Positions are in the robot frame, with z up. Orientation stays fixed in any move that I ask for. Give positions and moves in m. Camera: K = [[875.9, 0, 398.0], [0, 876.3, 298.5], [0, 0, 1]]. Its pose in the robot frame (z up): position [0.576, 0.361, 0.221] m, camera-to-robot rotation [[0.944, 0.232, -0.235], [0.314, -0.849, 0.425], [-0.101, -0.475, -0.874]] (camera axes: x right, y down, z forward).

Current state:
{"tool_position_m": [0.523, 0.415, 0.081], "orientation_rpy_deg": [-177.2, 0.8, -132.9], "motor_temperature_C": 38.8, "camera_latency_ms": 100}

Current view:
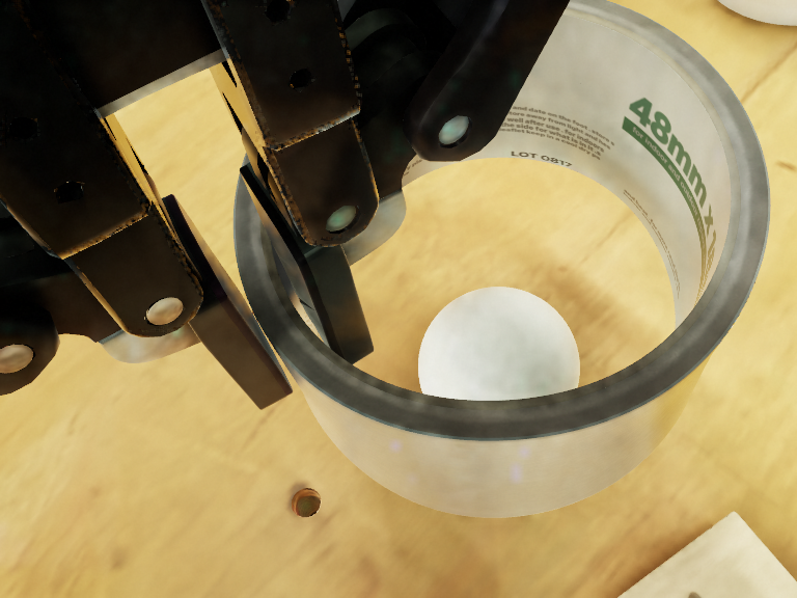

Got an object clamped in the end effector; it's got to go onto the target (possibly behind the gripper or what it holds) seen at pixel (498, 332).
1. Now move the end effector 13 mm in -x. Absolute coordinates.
[0.510, 0.415, 0.081]
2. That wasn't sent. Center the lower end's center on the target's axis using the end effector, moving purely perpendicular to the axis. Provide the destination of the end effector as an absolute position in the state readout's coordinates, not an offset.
[0.523, 0.415, 0.081]
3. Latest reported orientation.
[-177.2, 0.8, -132.9]
